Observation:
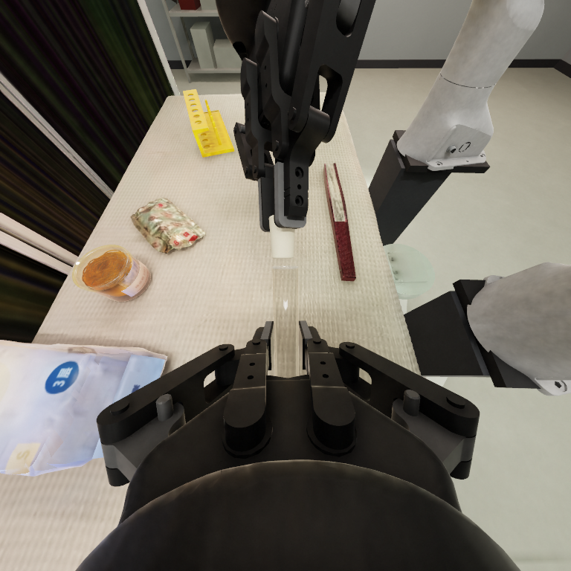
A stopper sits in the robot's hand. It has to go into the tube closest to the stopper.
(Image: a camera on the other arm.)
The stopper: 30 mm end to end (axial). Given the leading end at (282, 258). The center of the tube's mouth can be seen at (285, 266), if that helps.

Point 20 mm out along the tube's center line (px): (284, 239)
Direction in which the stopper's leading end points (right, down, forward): [0.02, 0.99, 0.16]
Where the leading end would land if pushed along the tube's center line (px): (283, 266)
